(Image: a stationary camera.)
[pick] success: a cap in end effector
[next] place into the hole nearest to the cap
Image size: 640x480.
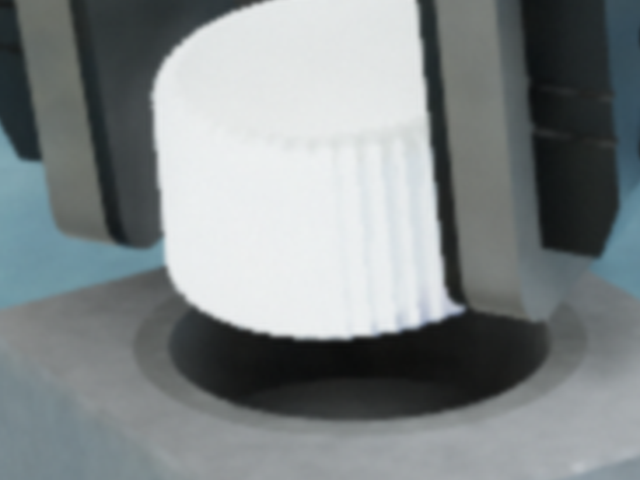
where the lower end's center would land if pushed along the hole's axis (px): (351, 303)
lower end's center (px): (350, 249)
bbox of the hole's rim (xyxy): [168, 265, 552, 421]

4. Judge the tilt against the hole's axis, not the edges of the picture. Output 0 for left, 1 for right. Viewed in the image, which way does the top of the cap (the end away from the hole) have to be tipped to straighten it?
1

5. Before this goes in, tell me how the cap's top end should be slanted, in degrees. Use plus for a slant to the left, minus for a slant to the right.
-3°
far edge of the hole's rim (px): (357, 265)

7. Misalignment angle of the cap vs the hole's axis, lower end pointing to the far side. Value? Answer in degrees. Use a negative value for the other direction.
6

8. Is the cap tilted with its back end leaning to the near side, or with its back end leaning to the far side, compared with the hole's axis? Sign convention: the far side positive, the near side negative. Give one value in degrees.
-6
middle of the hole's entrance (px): (359, 340)
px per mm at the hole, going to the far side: 5.1
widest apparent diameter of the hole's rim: 384 px
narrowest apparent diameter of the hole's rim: 155 px

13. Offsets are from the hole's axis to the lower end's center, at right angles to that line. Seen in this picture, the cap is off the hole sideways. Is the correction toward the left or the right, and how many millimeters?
Toward the right, 0.6 mm

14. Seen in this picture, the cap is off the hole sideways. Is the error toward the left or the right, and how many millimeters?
Toward the left, 0.6 mm
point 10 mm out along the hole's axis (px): (357, 225)

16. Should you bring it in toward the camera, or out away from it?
In toward the camera

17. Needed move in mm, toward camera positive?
7.5 mm
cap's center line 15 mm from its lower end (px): (335, 84)
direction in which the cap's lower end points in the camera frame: [0.12, 0.86, 0.49]
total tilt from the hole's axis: 7°
